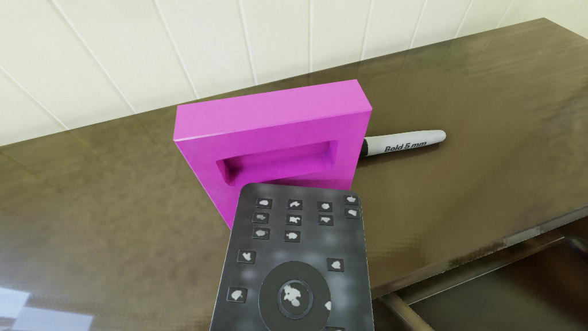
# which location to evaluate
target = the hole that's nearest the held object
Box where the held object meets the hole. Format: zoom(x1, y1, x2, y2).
zoom(170, 61, 440, 331)
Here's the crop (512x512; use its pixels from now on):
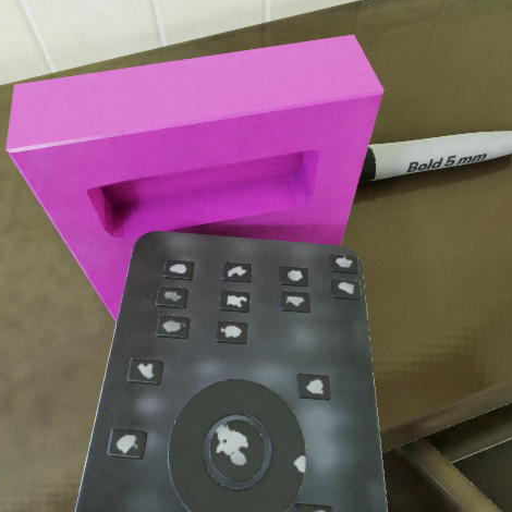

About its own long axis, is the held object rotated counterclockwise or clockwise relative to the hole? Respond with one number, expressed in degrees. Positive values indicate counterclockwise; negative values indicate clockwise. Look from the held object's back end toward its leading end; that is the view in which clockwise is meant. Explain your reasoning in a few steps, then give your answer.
Across its leading end, its midline runs from (148, 249) to (343, 264)
Matched to the hole, that would run from (149, 253) to (345, 260)
So it's rolled about 5° clockwise
Final answer: -5

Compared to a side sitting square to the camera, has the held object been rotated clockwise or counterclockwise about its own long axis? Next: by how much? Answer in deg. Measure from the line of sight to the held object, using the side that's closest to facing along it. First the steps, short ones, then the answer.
Across its leading end, its midline runs from (148, 249) to (343, 264)
Square to the camera, that would run from (148, 251) to (344, 263)
So it's rolled about 2° clockwise
Final answer: Clockwise, 2°

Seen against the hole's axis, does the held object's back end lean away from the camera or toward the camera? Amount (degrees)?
Toward, 2°

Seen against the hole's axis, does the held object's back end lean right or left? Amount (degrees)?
Left, 14°

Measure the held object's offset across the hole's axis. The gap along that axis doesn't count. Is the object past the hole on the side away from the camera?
Yes
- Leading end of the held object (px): (246, 257)
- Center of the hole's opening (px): (208, 197)
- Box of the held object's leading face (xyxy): [144, 227, 353, 283]
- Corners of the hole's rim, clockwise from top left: (84, 187), (320, 148), (311, 205), (110, 240)
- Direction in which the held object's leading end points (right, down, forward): [0.06, -0.80, 0.59]

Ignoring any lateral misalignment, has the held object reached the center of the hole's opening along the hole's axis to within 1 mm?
No
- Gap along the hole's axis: 12.9 mm
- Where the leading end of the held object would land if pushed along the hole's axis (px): (237, 218)
